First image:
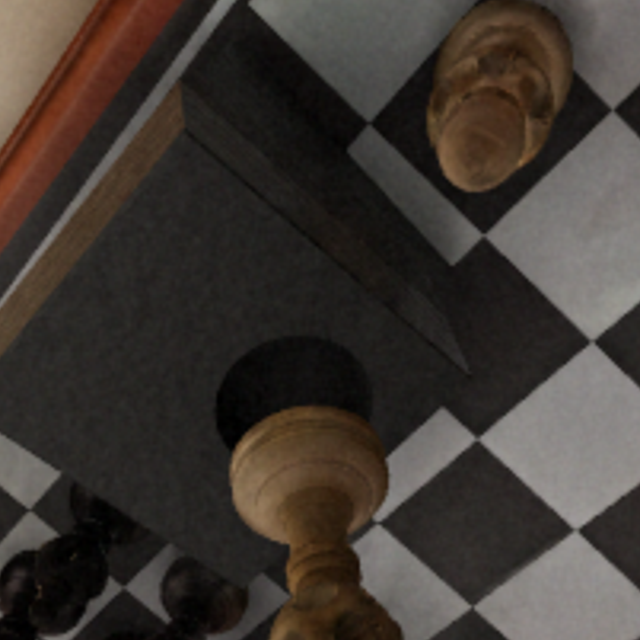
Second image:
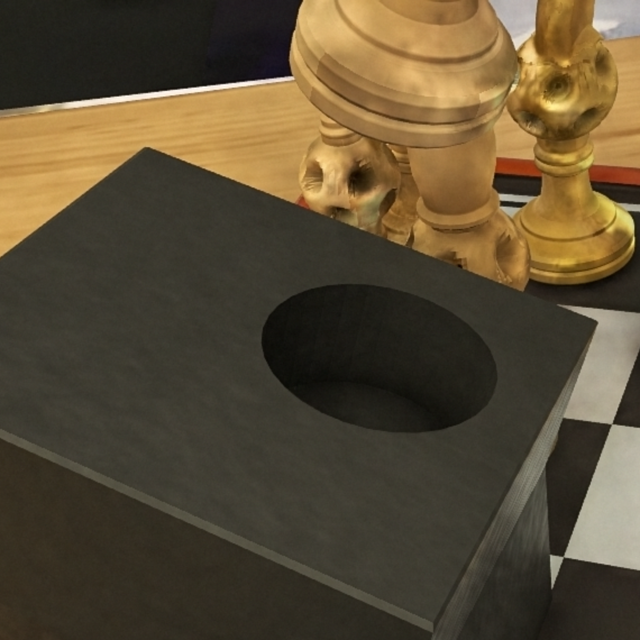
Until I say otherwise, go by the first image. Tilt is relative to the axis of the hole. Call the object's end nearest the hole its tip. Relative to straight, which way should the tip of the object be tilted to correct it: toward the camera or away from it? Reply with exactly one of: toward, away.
away
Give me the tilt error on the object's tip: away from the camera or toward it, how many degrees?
Toward the camera, 8.7°
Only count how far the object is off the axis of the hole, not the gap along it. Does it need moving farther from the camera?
Yes.
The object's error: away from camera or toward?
Toward the camera.
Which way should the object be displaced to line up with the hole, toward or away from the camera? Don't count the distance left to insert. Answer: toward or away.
away
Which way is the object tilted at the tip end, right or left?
Right
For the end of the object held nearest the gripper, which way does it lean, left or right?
left
